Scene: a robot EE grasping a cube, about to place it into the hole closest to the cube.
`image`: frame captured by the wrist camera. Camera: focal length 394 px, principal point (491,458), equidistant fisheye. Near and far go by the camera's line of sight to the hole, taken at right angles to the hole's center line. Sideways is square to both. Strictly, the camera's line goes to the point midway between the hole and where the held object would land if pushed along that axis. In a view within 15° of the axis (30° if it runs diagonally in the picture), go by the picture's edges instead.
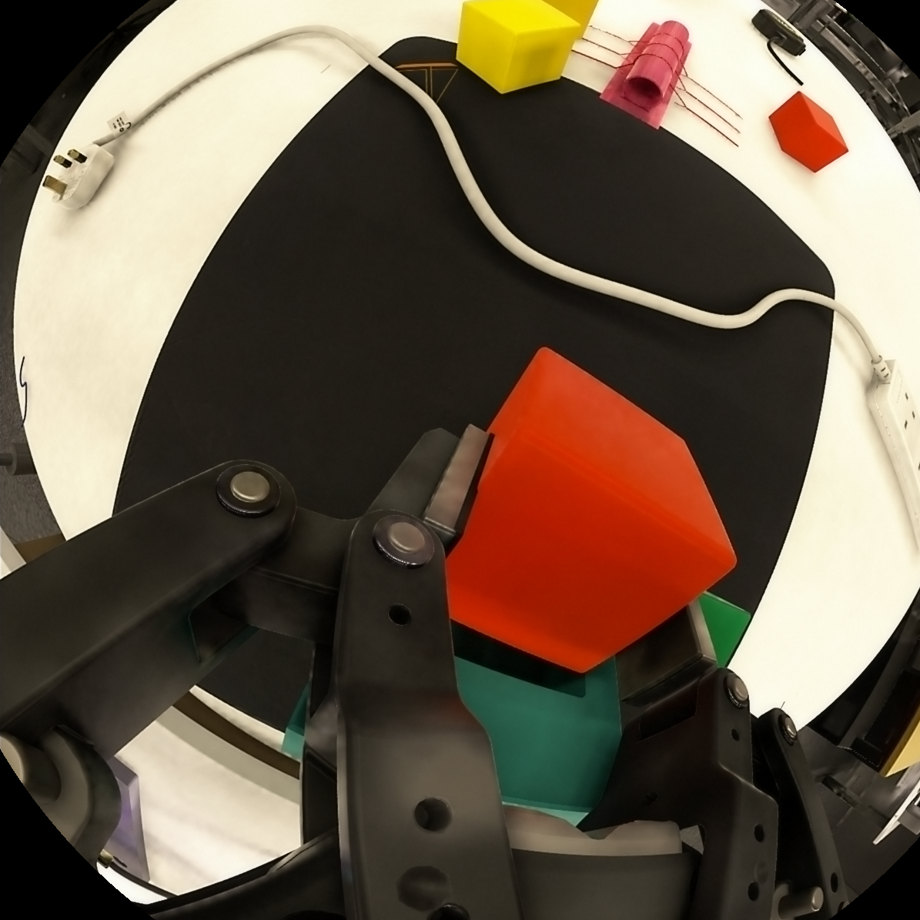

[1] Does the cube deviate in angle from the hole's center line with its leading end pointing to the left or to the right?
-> left

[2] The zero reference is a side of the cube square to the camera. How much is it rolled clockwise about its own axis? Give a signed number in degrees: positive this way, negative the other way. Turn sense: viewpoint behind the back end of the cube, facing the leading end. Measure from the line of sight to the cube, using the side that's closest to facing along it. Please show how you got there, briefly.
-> Across its leading end, its midline runs from (434,527) to (584,603)
Square to the camera, that would run from (451,508) to (578,628)
So it's rolled about 23° anticlockwise
=> -23

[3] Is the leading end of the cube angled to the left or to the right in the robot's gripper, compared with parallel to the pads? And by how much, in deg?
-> 0°

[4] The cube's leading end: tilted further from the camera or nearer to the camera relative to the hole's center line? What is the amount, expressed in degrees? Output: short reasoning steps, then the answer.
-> If it were straight, the cube would be seen about 51° from end-on
It's seen about 48° from end-on
Its back end leans 51 - 48 = 3° nearer to the camera, so its leading end points further from the camera
=> further, 3°

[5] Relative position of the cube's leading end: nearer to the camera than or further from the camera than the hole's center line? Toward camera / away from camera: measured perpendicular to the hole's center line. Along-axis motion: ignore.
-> further

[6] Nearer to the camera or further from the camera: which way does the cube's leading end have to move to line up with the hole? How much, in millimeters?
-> nearer, 6.4 mm

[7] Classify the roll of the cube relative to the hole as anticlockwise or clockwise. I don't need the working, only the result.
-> clockwise

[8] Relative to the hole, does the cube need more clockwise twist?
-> No.
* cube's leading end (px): (514,569)
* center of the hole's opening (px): (506,590)
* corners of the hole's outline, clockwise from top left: (442,495), (578,563), (585,699), (390,627)
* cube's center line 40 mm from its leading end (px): (605,468)
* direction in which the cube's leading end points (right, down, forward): [-0.48, 0.71, 0.52]
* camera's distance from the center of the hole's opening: 10.7 cm
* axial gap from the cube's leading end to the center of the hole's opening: 2.2 mm
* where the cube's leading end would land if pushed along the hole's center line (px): (510,573)
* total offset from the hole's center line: 6.8 mm
